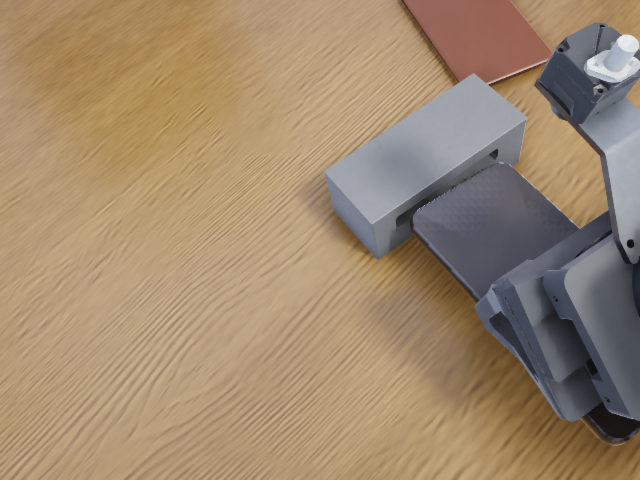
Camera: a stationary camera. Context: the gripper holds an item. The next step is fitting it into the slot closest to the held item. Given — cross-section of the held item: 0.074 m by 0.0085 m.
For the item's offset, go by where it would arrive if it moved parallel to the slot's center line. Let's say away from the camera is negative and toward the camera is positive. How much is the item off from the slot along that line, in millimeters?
+5.0 mm
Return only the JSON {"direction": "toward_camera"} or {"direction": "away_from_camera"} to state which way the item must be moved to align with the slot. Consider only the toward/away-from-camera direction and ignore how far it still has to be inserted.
{"direction": "away_from_camera"}
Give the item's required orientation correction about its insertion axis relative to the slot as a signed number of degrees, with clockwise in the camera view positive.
-6°
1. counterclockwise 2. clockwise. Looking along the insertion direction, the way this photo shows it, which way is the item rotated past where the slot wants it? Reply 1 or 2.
2
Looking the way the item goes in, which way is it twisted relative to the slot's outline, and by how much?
Clockwise, 6°
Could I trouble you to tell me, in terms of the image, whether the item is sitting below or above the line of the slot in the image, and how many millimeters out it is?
Above, 1.5 mm
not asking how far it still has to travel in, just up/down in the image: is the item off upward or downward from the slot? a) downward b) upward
b
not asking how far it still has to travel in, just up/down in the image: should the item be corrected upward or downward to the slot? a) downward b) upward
a
